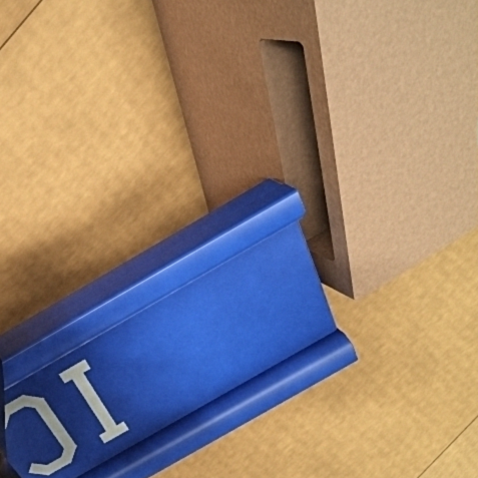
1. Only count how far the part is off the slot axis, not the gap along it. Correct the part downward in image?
No

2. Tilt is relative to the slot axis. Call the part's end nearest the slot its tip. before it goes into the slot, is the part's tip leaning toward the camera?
yes

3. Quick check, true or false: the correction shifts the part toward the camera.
True

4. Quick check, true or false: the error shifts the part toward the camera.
False
